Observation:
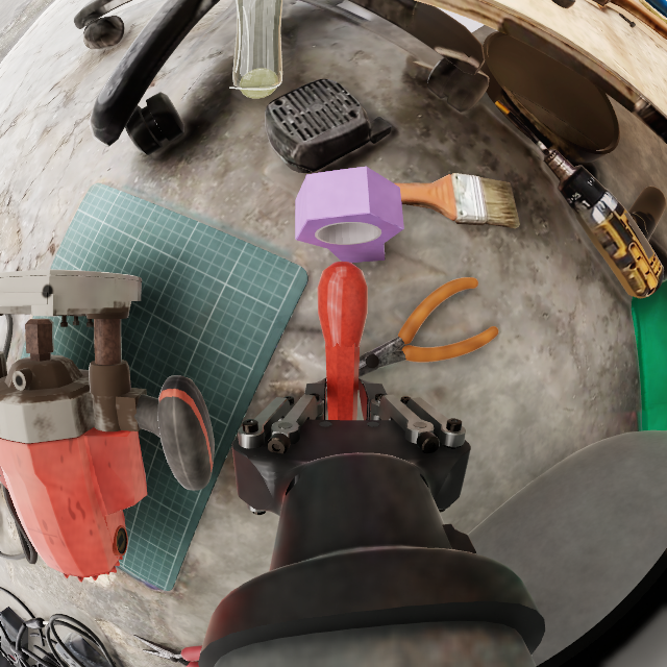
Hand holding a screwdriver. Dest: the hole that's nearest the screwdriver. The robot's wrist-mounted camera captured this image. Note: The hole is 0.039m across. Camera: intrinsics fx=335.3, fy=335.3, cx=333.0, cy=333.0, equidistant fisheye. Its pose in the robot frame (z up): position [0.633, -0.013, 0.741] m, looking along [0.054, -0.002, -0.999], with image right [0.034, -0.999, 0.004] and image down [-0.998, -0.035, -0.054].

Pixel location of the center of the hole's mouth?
(348, 234)
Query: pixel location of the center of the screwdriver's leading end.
(342, 263)
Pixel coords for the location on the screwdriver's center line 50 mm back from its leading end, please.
(342, 335)
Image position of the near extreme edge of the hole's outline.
(348, 223)
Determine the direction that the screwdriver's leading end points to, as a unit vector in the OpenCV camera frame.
[0.00, -1.00, 0.04]
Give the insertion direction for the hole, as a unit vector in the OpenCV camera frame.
[-0.03, -1.00, 0.05]
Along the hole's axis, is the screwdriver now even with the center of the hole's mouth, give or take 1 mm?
No
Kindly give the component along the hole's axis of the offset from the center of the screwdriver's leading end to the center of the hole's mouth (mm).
13.6 mm
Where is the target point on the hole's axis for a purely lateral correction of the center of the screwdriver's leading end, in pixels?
(349, 254)
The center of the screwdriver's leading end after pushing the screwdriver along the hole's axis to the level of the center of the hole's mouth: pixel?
(341, 245)
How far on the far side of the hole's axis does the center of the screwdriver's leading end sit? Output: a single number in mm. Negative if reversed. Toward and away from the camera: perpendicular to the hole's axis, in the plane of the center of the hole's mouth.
23.1
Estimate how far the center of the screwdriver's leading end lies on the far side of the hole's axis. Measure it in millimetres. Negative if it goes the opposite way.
23.1
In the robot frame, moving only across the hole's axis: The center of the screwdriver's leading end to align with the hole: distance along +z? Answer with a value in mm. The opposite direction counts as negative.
23.3
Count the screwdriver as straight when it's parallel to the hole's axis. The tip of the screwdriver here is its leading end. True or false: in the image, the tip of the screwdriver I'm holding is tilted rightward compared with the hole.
True
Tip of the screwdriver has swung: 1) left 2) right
2
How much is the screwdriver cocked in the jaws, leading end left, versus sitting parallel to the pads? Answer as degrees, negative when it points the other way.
1
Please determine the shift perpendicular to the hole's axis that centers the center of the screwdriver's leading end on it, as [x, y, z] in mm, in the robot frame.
[0.2, -3.6, 23.3]
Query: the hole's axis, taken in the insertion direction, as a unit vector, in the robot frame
[1.00, 0.06, 0.00]
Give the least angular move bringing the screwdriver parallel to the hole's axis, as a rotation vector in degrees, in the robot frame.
[0, 1, 2]
